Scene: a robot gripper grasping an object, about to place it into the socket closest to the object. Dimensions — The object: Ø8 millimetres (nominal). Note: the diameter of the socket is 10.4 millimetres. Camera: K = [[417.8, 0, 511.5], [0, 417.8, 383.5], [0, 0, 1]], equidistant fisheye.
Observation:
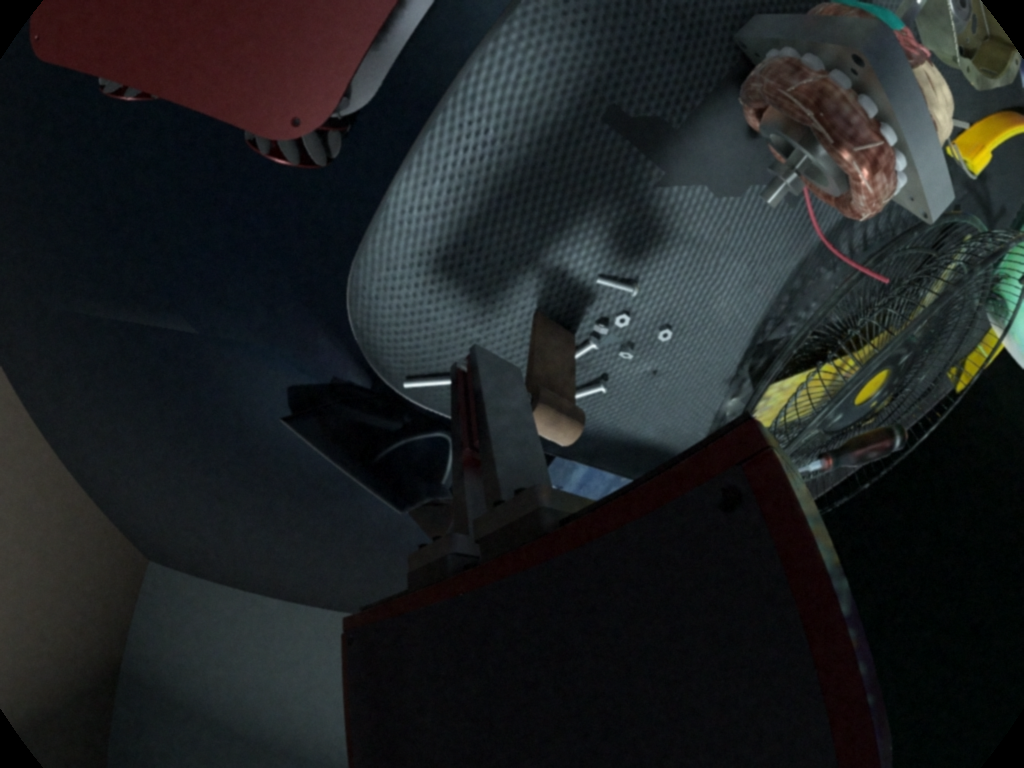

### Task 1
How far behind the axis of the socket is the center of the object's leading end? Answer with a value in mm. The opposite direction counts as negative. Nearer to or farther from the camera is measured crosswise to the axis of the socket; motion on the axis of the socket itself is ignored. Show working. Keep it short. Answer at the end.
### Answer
Leading end at (527, 402), socket at (525, 403)
Gap along the axis ≈ 0.6 mm
Pushed straight in, it lands at (528, 402)
Its miss has a component of 2.2 px toward the viewer
Scale that way ≈ 1.18 px/mm
Offset = 2.2 / 1.18 = 1.9 mm
So: -1.9

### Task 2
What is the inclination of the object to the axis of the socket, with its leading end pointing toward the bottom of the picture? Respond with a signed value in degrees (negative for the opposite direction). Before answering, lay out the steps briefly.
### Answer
Leading end at (527, 402)
30 mm back along its center line: (470, 368)
If it were straight, that would be at (466, 371)
The difference has a component of 4.5 px toward the top of the picture
At about 2.6 px/mm, that's 4.5 / 2.6 = 1.7 mm
Its back end leans asin(1.7 / 30) = 3° that way, so its leading end points toward the bottom of the picture
So: 3

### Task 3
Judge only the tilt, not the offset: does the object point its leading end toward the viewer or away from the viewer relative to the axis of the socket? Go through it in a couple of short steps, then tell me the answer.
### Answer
If it were straight, the object would be seen about 60° from end-on
It's seen about 57° from end-on
Its back end leans 60 - 57 = 3° toward the viewer, so its leading end points away from the viewer
So: away
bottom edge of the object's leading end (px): (522, 410)
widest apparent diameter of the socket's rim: 24 px
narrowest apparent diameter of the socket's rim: 12 px
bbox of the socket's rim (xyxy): [517, 392, 533, 414]
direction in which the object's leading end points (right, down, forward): [0.73, 0.45, 0.51]
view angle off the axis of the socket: 60 degrees
